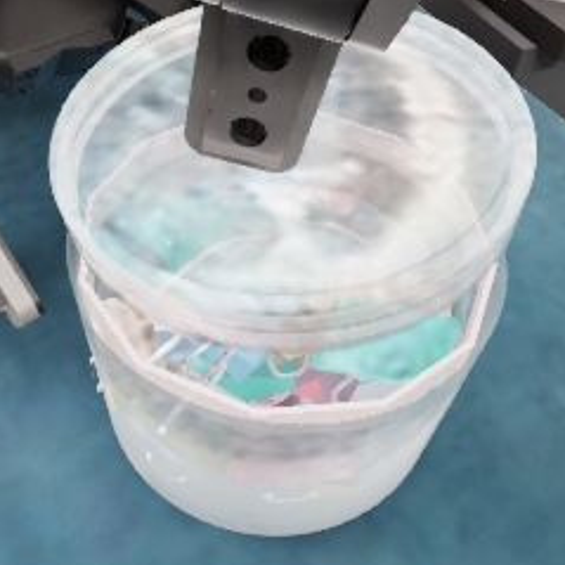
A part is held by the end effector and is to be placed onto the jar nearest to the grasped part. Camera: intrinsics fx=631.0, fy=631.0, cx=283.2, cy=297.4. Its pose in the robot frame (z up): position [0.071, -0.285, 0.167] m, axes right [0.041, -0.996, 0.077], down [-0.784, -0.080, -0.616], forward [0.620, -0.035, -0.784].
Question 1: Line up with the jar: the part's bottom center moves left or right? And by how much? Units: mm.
2 mm right
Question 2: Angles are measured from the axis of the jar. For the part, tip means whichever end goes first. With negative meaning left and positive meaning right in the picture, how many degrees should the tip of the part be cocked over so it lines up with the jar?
-6.3°
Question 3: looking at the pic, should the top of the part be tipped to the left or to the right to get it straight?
right
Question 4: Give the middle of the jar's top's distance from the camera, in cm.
14.3 cm
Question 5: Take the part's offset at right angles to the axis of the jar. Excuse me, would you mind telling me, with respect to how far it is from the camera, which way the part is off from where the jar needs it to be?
Too far from the camera
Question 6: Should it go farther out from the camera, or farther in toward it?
Farther in toward the camera, 13 mm.
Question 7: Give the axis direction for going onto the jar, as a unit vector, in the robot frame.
[0.00, 0.00, -1.00]
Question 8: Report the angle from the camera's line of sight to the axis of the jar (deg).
44.4
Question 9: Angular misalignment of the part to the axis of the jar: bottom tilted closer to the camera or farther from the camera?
Farther
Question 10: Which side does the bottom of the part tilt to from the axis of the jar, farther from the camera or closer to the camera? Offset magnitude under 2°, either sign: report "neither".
Farther
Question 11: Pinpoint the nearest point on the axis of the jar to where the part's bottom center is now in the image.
[293, 202]
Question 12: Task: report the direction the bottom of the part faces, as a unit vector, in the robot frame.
[0.05, -0.11, -0.99]
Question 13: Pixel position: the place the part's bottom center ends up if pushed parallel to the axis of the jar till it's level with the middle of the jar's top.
[287, 191]
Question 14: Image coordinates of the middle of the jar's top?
[290, 231]
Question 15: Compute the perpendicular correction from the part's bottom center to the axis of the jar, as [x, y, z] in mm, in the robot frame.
[-13.3, -1.1, 0.0]
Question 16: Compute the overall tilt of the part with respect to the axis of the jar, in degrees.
7.2
